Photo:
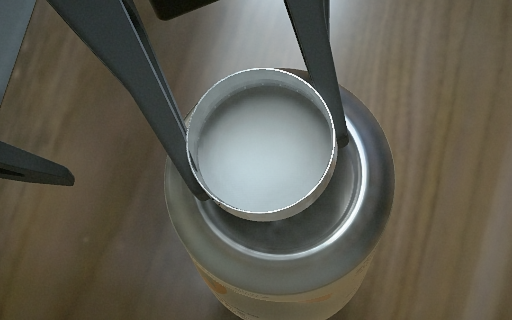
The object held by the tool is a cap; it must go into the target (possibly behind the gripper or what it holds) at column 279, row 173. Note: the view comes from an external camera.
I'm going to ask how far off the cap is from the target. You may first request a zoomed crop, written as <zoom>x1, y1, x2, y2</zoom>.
<zoom>120, 10, 410, 300</zoom>
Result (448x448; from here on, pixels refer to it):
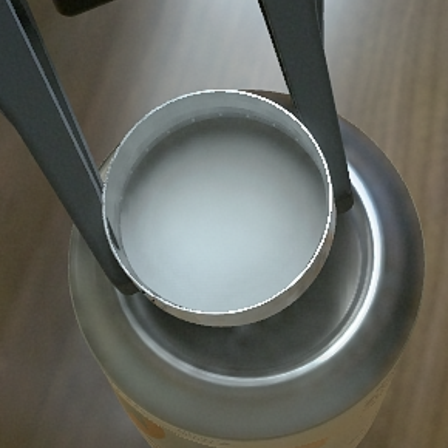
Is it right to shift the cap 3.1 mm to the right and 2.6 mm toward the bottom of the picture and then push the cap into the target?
Not yet. Swing the cap's top 4.6 degrees to the right, pivoting on its leading end. Then make that move, and guide it straight in.
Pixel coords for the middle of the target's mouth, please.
(245, 252)
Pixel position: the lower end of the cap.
(227, 222)
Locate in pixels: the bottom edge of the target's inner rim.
(246, 375)
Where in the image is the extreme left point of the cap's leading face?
(121, 225)
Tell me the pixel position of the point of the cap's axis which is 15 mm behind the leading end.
(217, 203)
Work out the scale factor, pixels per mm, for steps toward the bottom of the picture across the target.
5.4
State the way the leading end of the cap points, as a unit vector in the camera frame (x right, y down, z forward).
[0.11, 0.21, 0.97]
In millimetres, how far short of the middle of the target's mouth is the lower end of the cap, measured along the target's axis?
Can't tell exactly from nearly end-on: about 9 to 46 mm. A side view would help.
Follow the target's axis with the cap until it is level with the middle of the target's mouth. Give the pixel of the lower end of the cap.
(228, 238)
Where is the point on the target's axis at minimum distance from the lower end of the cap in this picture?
(244, 236)
